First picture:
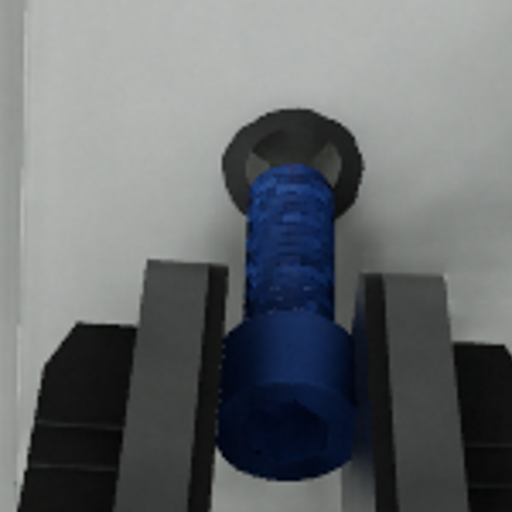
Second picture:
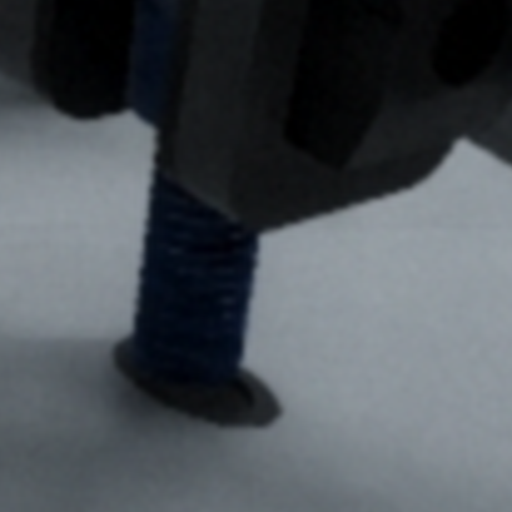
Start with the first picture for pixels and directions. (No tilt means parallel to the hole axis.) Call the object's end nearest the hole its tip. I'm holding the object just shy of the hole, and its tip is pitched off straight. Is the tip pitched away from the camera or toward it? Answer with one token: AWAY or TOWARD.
TOWARD

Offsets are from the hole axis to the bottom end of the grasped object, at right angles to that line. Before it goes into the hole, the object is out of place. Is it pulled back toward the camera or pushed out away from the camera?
Pushed out

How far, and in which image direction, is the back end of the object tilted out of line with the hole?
5° to the left

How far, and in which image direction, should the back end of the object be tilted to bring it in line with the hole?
5° to the right

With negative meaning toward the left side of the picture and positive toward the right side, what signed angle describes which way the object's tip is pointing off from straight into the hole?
+5°
